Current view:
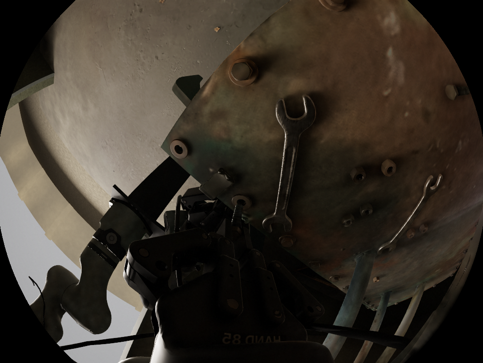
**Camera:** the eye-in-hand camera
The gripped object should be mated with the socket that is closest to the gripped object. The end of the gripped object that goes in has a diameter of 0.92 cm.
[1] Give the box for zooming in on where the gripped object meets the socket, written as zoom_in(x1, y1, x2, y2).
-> zoom_in(200, 160, 300, 260)
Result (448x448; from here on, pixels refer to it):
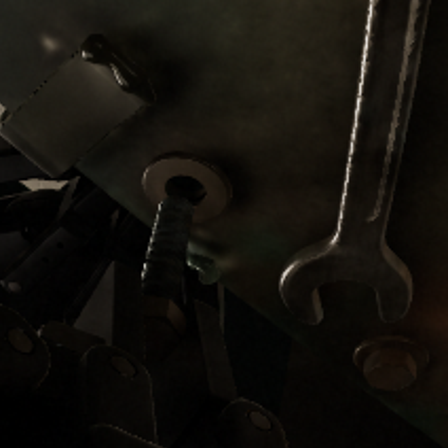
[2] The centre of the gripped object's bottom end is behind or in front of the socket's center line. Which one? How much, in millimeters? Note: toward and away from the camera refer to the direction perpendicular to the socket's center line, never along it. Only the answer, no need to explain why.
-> Behind, 2.1 mm
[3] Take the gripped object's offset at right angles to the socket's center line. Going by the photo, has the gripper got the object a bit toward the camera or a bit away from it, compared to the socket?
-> A bit away from the camera, 2.1 mm.
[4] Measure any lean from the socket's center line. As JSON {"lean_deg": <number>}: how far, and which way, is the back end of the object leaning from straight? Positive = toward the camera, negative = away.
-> {"lean_deg": 9}
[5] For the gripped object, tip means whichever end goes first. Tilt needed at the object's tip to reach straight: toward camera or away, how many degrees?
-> Toward, 9°
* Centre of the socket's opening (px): (185, 191)
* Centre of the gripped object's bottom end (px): (176, 208)
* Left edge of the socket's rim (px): (165, 184)
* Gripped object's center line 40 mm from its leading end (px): (152, 318)
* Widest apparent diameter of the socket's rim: 43 px
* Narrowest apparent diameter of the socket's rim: 30 px
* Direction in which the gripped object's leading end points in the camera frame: [0.12, -0.48, 0.87]
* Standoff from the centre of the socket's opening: 4.7 mm
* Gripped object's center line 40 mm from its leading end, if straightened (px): (134, 331)
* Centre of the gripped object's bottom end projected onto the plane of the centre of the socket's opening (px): (181, 195)
